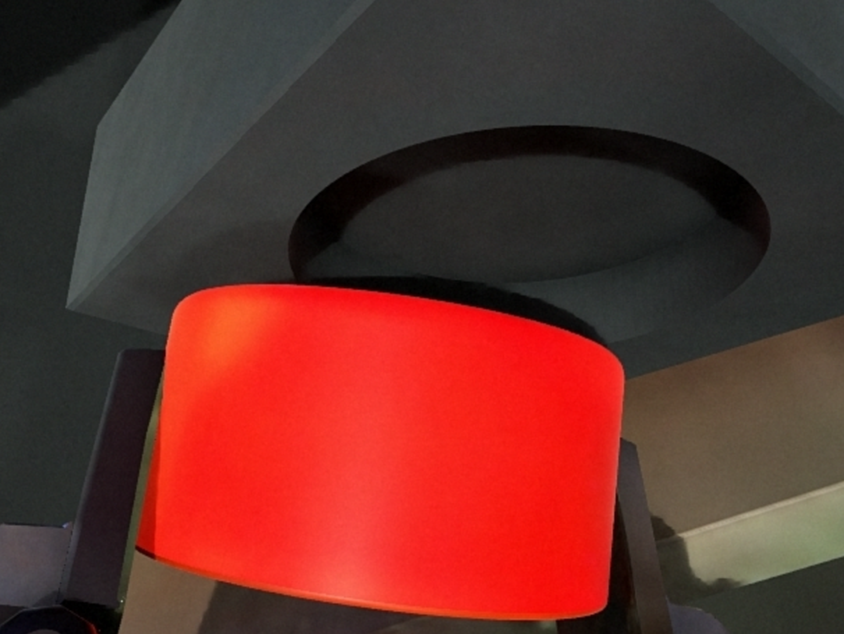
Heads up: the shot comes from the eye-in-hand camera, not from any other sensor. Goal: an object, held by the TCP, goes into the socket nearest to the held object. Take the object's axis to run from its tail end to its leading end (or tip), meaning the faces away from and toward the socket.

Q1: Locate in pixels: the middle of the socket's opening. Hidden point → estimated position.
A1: [519, 270]

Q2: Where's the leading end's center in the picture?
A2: [400, 334]

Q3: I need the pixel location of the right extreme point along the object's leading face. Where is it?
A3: [617, 362]

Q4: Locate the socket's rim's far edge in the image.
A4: [506, 353]

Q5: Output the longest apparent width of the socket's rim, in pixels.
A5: 483 px

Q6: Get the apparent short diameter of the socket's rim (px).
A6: 227 px

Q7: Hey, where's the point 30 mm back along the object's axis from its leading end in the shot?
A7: [374, 528]

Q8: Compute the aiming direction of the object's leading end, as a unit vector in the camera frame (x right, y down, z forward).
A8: [0.14, -0.99, 0.08]

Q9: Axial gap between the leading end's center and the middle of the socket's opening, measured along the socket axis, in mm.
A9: 8.9 mm

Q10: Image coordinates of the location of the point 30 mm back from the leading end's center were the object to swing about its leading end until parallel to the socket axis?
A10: [395, 528]

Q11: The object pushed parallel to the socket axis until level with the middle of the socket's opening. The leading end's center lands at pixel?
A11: [402, 283]

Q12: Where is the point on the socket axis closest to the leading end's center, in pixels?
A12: [520, 323]

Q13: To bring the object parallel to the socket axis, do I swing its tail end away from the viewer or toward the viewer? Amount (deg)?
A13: toward, 13°

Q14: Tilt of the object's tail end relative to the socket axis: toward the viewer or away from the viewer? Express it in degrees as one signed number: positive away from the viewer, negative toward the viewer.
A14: 13

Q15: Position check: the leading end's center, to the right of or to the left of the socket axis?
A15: left

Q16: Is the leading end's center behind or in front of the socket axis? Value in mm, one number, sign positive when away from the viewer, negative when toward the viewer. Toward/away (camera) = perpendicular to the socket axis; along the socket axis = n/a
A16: 4.3
